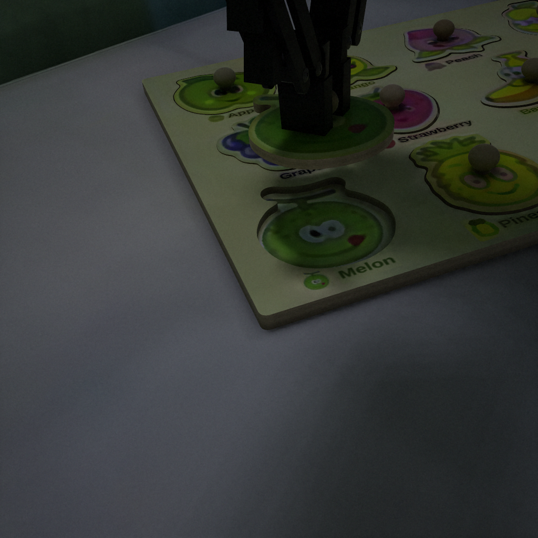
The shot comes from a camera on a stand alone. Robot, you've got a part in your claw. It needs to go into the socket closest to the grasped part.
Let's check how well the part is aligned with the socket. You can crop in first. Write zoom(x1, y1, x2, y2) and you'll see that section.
zoom(180, 30, 480, 330)
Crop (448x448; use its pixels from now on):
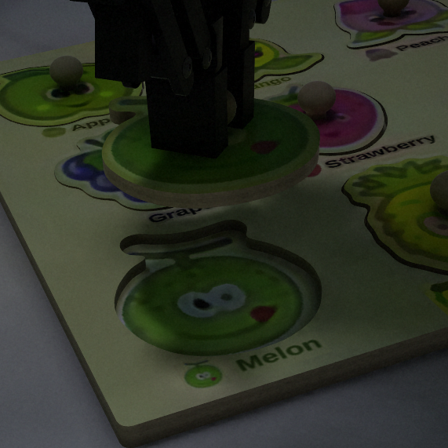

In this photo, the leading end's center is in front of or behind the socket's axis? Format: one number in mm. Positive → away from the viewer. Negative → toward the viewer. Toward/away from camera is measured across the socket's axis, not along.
10.3

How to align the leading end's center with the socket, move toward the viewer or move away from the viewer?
toward

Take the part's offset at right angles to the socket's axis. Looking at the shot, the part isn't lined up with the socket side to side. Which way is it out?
Left

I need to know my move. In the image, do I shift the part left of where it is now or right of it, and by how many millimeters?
Right of it, 0.9 mm

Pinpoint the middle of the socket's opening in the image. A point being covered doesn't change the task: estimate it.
(207, 279)

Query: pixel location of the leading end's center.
(198, 144)

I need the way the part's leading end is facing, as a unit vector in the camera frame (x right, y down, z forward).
[0.08, 0.76, 0.64]

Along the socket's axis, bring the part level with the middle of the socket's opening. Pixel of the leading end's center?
(203, 258)
